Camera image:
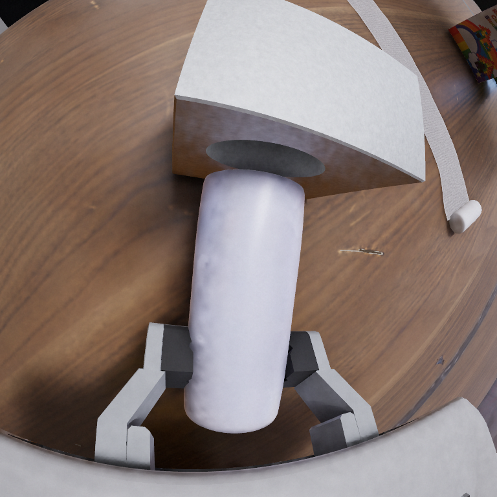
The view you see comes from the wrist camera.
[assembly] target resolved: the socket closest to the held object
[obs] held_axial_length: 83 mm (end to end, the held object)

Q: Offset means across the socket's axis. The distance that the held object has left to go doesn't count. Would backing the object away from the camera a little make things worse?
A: Yes
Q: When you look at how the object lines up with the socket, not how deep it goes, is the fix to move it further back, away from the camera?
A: No
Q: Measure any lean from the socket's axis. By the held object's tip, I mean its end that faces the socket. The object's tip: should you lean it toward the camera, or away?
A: toward
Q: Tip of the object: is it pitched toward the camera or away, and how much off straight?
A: Away, 6°
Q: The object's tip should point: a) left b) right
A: b
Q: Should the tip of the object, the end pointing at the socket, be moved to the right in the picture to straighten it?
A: Yes
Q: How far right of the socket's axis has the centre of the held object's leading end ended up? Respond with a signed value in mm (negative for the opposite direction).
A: -2.5
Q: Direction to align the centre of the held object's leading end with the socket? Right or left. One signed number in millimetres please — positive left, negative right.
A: -2.5
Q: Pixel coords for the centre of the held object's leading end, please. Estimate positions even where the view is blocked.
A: [255, 184]
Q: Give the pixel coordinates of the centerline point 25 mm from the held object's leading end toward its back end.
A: [247, 257]
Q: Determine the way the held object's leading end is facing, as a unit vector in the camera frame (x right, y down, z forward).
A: [0.10, -0.99, 0.06]
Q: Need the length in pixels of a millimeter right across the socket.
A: 3.2
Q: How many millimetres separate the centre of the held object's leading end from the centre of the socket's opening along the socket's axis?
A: 6.0 mm
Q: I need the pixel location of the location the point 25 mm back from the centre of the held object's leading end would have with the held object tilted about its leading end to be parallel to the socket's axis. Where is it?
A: [245, 256]
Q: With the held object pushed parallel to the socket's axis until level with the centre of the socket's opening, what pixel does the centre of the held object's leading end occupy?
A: [257, 168]
